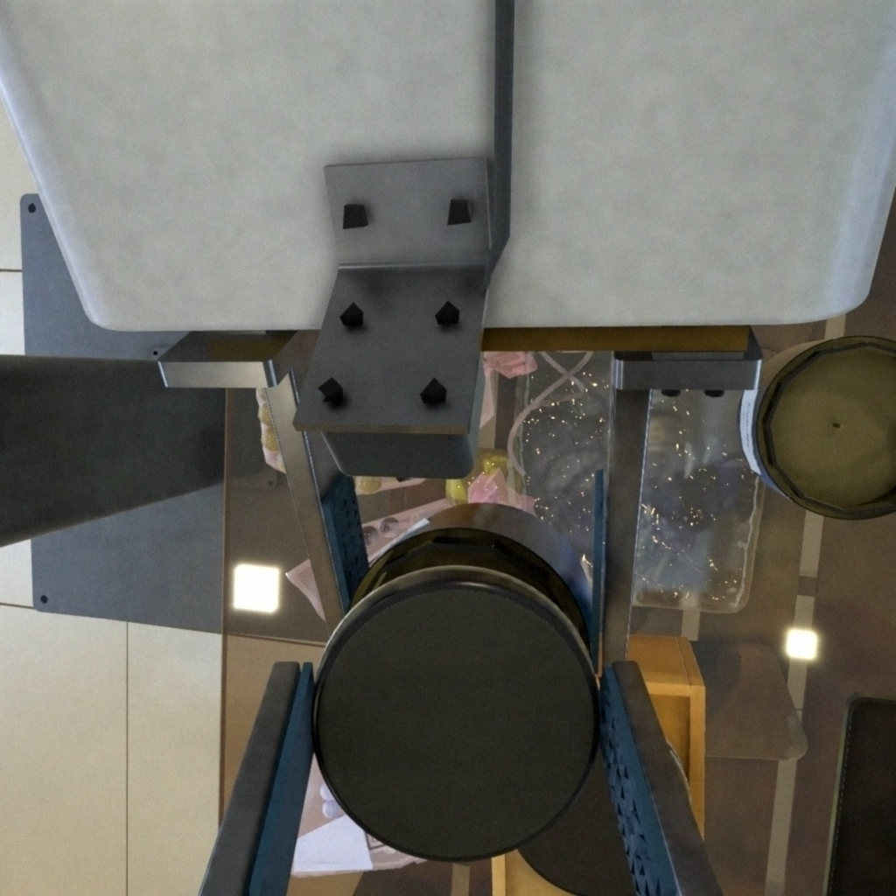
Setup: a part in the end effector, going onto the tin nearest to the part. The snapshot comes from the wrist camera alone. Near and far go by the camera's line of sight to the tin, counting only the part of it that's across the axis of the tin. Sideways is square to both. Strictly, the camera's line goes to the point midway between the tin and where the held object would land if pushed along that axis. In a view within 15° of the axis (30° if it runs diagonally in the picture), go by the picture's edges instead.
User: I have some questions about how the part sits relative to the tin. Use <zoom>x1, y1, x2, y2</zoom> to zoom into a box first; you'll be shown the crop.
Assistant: <zoom>290, 446, 740, 896</zoom>
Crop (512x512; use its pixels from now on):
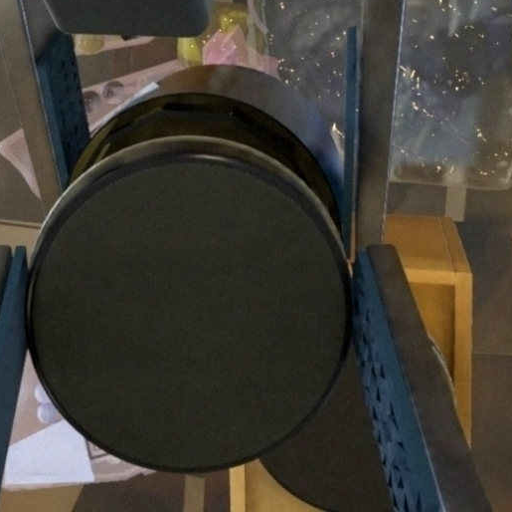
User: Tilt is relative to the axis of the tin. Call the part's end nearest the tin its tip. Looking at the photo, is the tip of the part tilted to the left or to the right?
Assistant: To the left.
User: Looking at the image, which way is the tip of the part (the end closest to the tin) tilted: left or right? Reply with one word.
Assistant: left
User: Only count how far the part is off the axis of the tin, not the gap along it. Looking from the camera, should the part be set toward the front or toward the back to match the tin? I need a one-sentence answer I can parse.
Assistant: It should be set toward the front.
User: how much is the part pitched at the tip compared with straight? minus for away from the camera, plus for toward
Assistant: -7°
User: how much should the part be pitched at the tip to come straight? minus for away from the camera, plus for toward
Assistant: +7°
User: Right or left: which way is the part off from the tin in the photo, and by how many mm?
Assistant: Right, 3.8 mm
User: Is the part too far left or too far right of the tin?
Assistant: right
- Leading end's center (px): (188, 294)
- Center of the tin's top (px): (193, 240)
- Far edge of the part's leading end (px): (125, 438)
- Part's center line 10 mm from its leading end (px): (189, 316)
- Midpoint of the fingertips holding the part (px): (188, 281)
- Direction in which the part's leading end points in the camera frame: [-0.01, -0.07, 1.00]
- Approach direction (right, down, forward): [0.20, -0.10, 0.97]
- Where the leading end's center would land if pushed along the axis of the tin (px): (196, 277)
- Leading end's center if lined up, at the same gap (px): (185, 256)
